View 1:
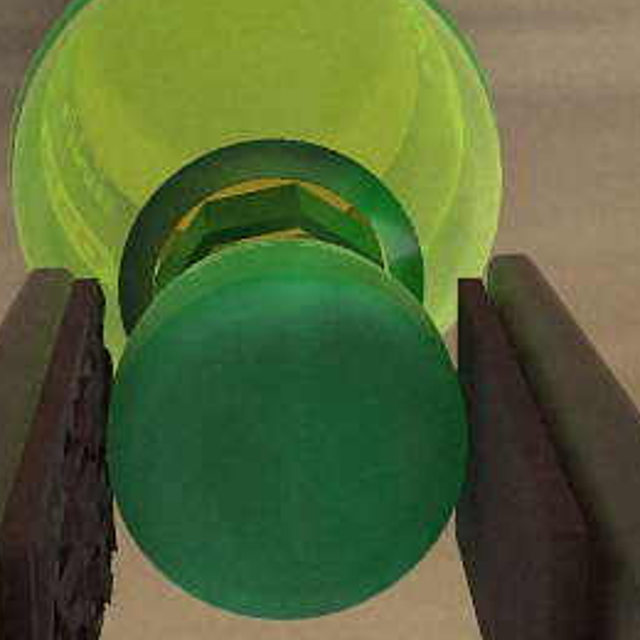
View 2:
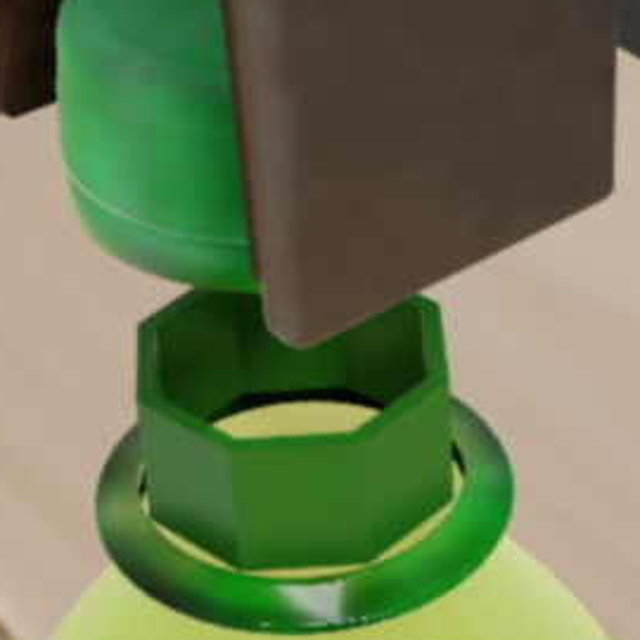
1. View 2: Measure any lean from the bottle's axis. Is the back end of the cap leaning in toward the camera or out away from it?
away

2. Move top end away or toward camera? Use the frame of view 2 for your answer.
toward

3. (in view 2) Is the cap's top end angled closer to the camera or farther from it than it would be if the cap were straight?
It's angled farther from the camera.

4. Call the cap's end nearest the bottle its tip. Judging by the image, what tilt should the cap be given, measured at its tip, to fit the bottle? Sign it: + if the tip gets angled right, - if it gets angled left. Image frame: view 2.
3°
